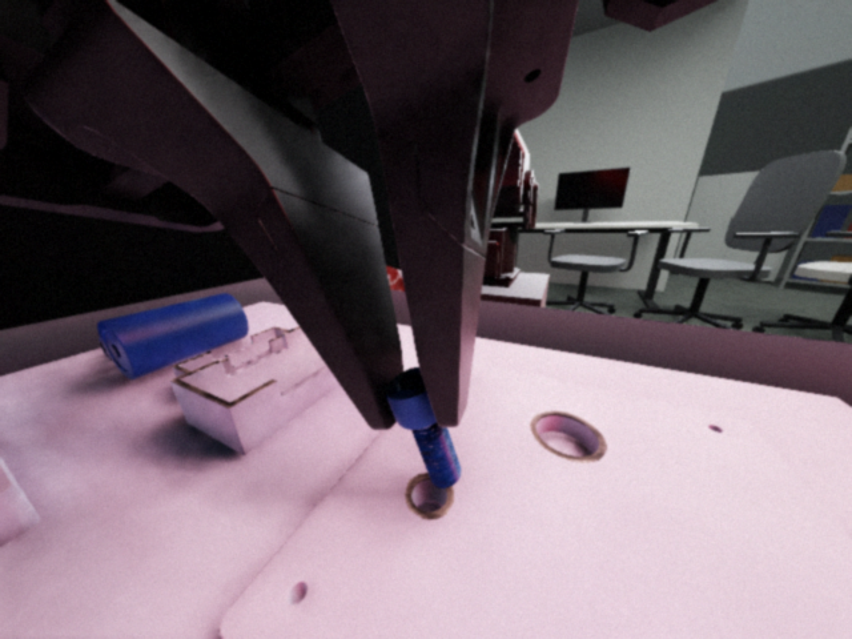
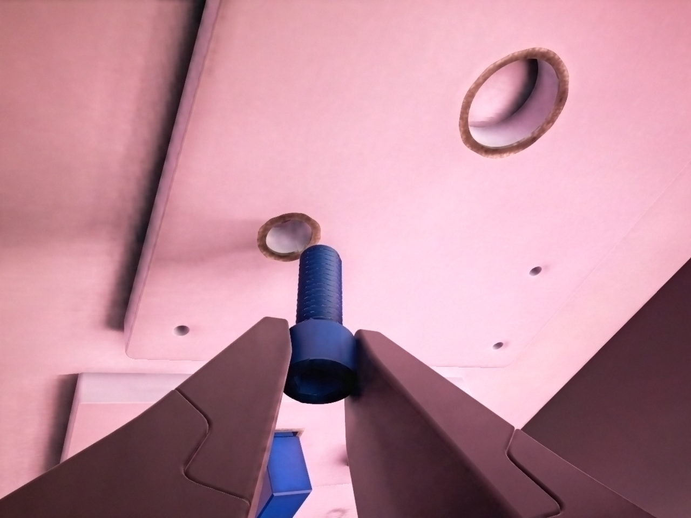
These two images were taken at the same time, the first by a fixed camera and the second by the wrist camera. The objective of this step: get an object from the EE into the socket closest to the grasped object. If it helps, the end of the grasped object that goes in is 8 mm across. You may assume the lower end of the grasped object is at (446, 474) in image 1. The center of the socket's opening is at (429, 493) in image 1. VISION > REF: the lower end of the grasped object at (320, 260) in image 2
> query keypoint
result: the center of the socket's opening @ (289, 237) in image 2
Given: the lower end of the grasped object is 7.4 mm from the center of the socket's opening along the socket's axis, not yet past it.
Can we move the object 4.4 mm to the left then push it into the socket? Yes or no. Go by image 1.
No. Tilt the object's tail end 16 deg to the right and 2 deg nearer to the camera, pivoting on its leading end. Then make that move, and push it straight in.
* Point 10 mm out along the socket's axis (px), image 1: (428, 465)
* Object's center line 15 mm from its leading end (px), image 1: (429, 427)
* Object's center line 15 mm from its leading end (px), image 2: (319, 320)
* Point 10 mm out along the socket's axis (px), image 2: (301, 273)
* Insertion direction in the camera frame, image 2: [-0.29, -0.68, 0.68]
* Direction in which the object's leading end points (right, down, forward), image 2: [-0.02, -0.69, 0.73]
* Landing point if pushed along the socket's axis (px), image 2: (311, 235)
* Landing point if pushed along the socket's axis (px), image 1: (446, 495)
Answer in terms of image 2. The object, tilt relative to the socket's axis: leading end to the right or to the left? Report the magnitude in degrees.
15 deg right
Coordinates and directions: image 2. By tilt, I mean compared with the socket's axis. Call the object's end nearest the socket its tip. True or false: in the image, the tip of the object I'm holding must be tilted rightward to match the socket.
False
